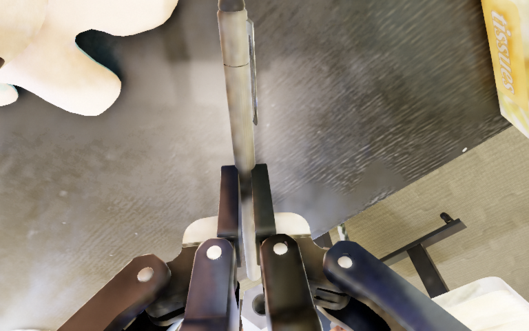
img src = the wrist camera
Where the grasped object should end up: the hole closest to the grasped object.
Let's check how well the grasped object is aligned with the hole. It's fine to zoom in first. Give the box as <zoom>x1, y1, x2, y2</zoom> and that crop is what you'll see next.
<zoom>210, 200, 330, 320</zoom>
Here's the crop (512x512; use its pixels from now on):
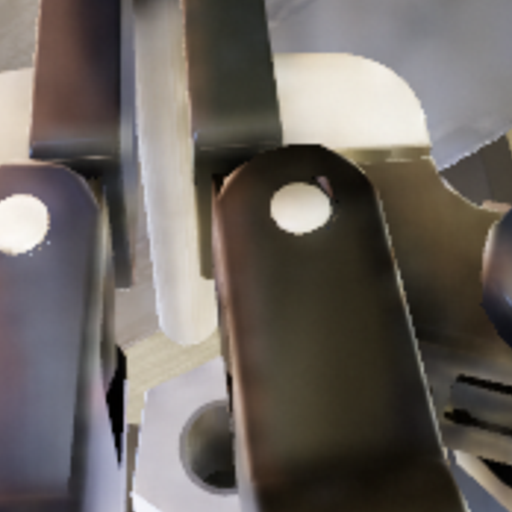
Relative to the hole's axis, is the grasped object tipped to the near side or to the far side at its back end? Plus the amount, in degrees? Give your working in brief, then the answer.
Leading end at (188, 319)
50 mm back along its center line: (170, 108)
If it were straight, that would be at (172, 108)
The difference has a component of 0.8 px to the far side
At about 6.78 px/mm, that's 0.8 / 6.78 = 0.1 mm
Its back end leans asin(0.1 / 50) = 0° that way
Answer: 0 deg
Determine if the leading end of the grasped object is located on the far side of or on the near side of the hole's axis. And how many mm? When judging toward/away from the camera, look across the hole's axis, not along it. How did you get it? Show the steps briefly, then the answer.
Leading end at (188, 319), hole at (226, 445)
Gap along the axis ≈ 31.2 mm
Pushed straight in, it lands at (196, 416)
Its miss has a component of 31.6 px to the far side
Scale that way ≈ 6.25 px/mm
Offset = 31.6 / 6.25 = 5.1 mm
Answer: far side, 5.1 mm
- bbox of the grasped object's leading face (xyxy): [159, 292, 218, 347]
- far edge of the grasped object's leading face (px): (187, 292)
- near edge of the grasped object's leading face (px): (190, 348)
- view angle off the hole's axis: 23 deg
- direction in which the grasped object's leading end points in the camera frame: [0.02, 0.75, 0.66]
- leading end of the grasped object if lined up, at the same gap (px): (222, 350)
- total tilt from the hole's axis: 0 deg
